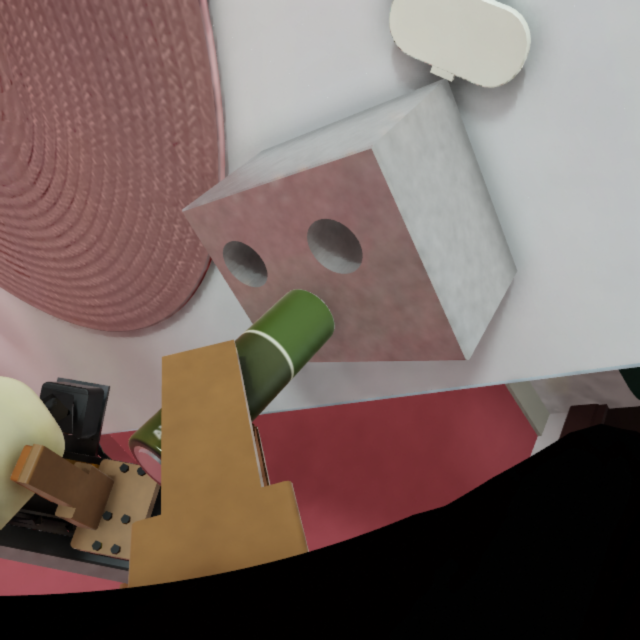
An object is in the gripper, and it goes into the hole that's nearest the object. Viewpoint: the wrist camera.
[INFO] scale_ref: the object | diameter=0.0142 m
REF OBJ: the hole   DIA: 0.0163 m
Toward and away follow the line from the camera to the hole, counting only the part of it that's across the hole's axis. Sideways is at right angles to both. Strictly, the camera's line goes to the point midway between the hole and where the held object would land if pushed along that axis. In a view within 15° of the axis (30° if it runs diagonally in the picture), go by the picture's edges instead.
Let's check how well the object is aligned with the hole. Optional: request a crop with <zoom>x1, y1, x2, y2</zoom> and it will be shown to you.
<zoom>180, 170, 460, 450</zoom>
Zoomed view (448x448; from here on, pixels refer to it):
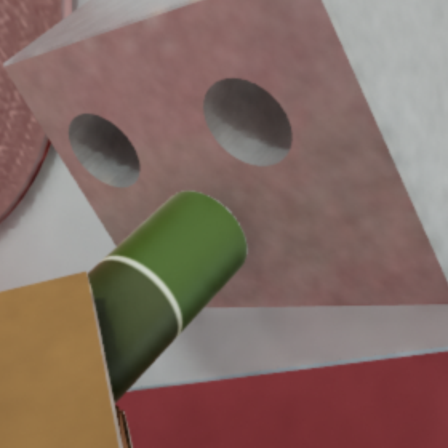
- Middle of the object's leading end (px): (213, 224)
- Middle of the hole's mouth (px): (246, 123)
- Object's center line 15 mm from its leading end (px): (151, 287)
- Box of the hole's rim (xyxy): [203, 78, 292, 165]
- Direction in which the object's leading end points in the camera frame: [0.55, -0.57, 0.61]
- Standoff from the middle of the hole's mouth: 20.8 mm
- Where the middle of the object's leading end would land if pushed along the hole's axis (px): (281, 146)

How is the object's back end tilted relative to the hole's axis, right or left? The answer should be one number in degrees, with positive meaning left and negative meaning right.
3.2

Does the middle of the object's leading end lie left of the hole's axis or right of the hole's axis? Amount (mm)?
6.6 mm right

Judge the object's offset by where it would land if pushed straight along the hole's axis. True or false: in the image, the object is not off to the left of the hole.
True
